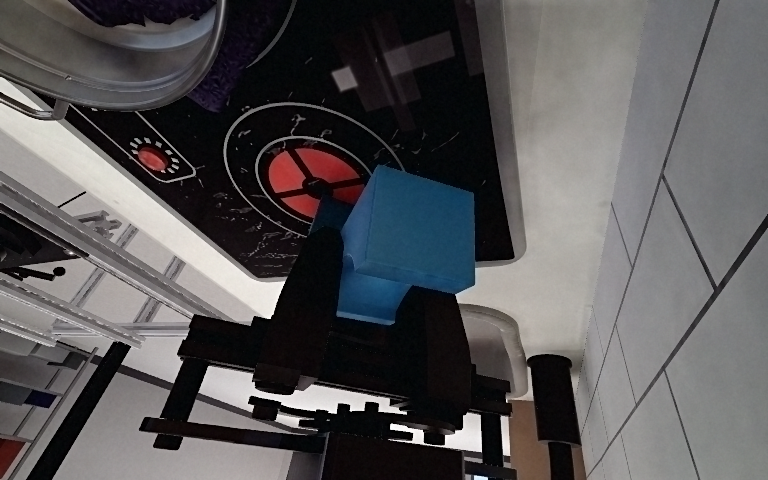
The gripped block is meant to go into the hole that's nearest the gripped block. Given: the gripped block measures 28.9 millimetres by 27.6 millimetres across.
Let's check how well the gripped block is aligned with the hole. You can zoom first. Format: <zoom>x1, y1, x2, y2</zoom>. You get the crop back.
<zoom>210, 110, 530, 430</zoom>
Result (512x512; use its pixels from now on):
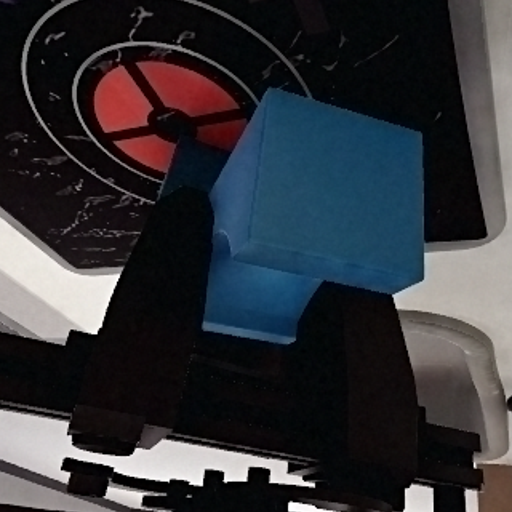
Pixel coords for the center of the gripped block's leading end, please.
(239, 282)
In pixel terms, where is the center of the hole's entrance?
(226, 298)
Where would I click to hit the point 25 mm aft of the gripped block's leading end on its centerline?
(271, 252)
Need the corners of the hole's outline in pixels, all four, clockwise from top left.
(178, 227), (293, 263), (278, 375), (146, 341)
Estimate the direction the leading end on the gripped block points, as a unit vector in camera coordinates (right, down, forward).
[-0.33, 0.38, 0.86]
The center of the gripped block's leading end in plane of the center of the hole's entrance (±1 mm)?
No
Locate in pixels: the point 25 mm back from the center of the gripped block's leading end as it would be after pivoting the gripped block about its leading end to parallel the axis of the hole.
(274, 236)
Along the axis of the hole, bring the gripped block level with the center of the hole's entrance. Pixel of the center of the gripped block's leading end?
(231, 293)
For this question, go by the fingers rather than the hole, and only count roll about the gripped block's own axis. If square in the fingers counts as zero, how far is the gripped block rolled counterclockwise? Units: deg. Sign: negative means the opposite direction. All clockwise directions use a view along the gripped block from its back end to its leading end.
3
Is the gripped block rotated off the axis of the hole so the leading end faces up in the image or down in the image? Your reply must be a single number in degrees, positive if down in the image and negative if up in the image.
-9
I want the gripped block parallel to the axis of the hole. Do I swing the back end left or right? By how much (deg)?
1° right
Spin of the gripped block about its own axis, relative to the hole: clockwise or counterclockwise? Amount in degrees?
5° counterclockwise
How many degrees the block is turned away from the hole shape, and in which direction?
5° counterclockwise
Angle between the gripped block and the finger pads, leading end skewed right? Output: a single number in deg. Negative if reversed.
0
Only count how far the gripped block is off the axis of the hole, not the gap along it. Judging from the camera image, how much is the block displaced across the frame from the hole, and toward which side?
1.2 mm toward the right
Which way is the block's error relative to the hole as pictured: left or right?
Right
